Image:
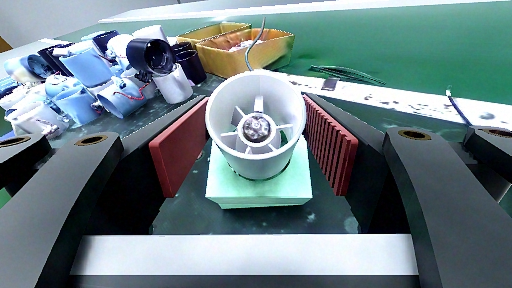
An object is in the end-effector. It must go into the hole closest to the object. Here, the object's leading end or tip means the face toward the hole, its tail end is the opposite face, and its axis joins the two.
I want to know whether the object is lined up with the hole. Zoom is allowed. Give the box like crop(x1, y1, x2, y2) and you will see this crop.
crop(200, 80, 340, 220)
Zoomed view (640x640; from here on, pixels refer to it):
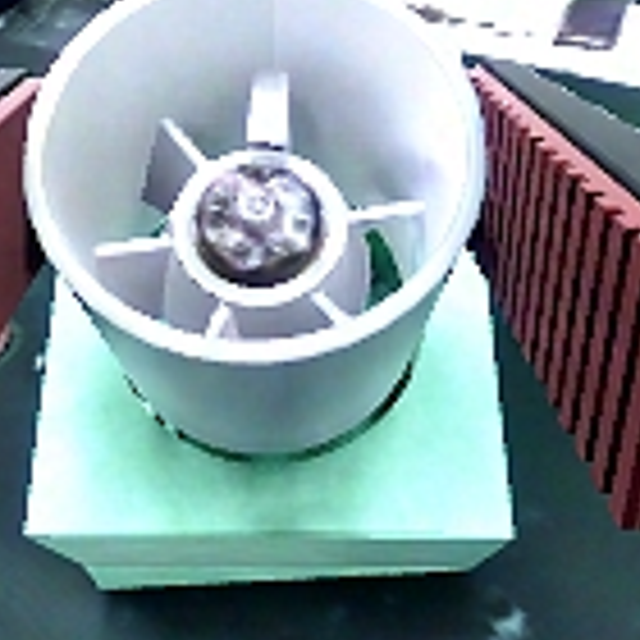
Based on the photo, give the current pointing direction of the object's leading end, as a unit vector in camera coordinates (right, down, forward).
[0.03, 0.37, 0.93]
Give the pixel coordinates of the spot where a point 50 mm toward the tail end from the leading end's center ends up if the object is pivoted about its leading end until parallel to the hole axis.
(244, 144)
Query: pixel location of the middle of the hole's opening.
(268, 311)
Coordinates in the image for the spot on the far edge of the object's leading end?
(248, 169)
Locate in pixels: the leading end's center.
(264, 302)
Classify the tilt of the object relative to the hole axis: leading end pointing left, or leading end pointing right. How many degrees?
left, 1°
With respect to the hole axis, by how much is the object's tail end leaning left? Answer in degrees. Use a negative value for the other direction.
-1
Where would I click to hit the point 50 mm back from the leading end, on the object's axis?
(255, 161)
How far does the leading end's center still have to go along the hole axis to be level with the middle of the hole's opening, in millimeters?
3.5 mm
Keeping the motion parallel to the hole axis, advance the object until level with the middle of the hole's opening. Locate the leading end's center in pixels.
(264, 309)
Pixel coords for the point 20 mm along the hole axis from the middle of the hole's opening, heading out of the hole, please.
(263, 263)
